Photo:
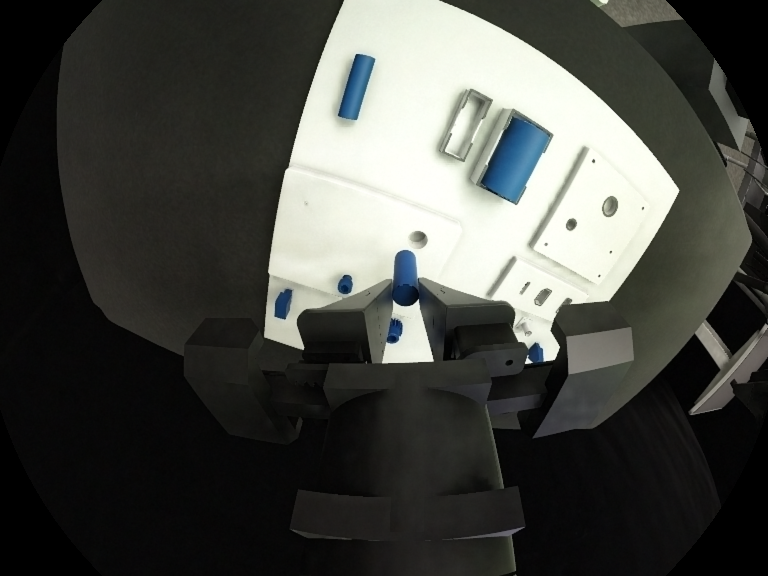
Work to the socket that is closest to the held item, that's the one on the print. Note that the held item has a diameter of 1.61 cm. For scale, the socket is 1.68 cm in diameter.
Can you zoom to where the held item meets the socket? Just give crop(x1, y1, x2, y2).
crop(340, 200, 470, 330)
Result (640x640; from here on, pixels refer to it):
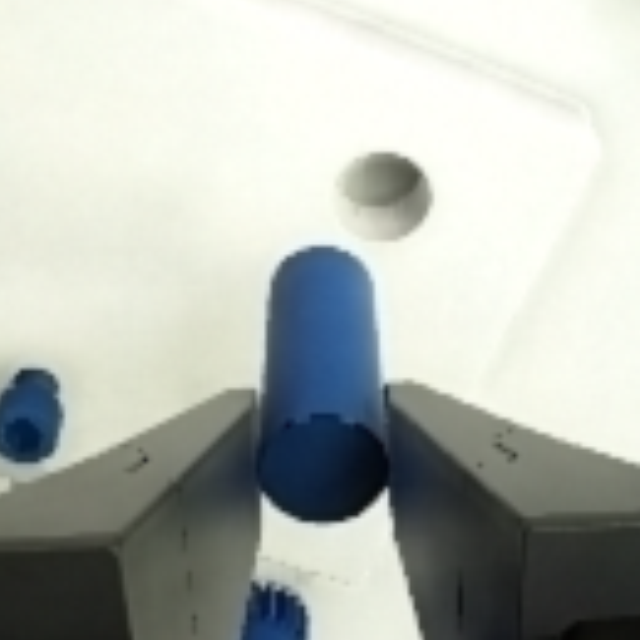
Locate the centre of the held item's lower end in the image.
(321, 292)
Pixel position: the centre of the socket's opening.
(381, 198)
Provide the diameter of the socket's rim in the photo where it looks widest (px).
101
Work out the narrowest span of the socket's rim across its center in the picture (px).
89
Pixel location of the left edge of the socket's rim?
(330, 202)
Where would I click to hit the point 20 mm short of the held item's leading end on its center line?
(322, 356)
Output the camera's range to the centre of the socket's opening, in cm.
23.0 cm
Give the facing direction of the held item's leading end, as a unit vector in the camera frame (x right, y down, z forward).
[0.06, -0.53, 0.85]
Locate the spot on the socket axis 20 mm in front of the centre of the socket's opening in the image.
(388, 254)
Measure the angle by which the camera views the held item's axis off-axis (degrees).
26
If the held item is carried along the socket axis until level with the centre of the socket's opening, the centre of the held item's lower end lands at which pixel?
(318, 214)
